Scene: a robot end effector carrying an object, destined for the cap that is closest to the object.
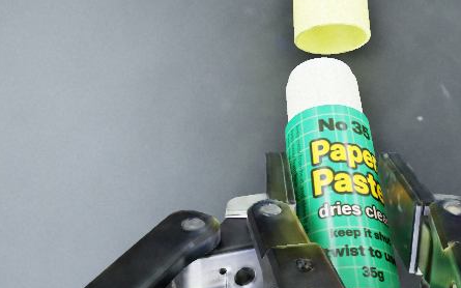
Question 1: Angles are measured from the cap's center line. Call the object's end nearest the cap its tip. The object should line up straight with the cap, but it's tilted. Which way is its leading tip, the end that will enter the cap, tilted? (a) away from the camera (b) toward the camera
a
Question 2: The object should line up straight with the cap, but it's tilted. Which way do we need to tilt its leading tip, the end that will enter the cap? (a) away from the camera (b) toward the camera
b
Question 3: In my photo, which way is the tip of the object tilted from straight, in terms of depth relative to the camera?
Away from the camera
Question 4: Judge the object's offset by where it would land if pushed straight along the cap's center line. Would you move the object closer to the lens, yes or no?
No
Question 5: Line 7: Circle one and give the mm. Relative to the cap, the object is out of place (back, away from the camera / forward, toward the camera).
Forward, toward the camera, 4 mm
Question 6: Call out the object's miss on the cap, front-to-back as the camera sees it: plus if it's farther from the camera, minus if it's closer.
-4 mm
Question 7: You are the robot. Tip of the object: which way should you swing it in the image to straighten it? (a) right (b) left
a
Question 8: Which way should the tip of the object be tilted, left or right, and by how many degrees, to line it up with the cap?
Right, 3 degrees
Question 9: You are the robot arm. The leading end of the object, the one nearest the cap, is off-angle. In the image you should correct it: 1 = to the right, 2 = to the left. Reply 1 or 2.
1
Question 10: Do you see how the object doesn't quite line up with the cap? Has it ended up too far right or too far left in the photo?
It's ended up too far left.
